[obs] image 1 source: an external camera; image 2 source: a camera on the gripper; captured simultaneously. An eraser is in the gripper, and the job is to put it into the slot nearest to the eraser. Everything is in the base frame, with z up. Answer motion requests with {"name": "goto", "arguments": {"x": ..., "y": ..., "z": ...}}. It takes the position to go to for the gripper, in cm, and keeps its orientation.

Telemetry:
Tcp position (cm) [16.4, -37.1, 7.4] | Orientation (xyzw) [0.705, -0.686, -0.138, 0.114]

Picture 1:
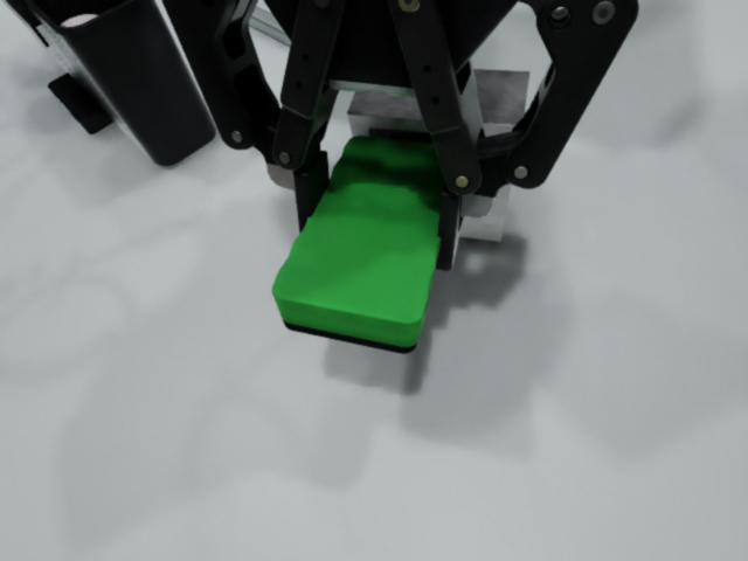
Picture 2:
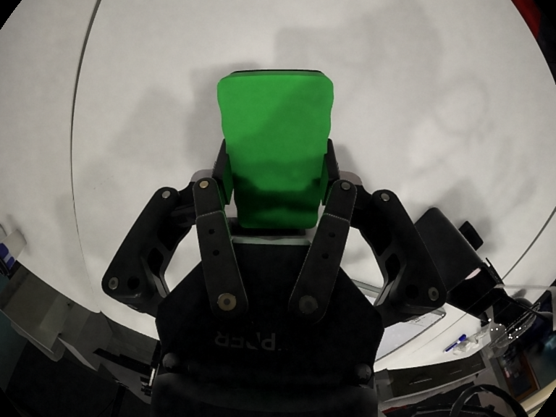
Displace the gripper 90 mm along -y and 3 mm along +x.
{"name": "goto", "arguments": {"x": 16.7, "y": -46.1, "z": 7.4}}

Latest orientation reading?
[0.705, -0.686, -0.138, 0.114]
